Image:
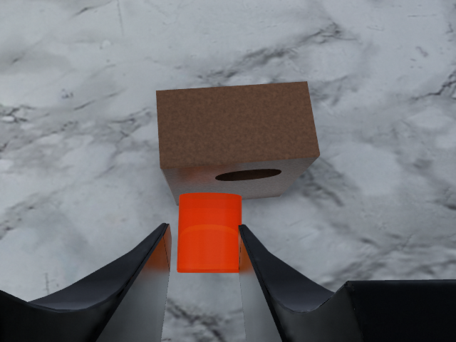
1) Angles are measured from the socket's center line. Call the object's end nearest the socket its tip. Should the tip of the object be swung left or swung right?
It should be swung left.
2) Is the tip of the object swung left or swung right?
It's swung right.
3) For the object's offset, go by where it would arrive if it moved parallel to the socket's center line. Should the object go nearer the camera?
Yes
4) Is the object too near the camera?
No
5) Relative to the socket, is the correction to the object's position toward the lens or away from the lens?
Toward the lens
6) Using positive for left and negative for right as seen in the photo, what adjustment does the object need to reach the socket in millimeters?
-16.6 mm
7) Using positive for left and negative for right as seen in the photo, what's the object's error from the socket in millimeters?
+16.6 mm
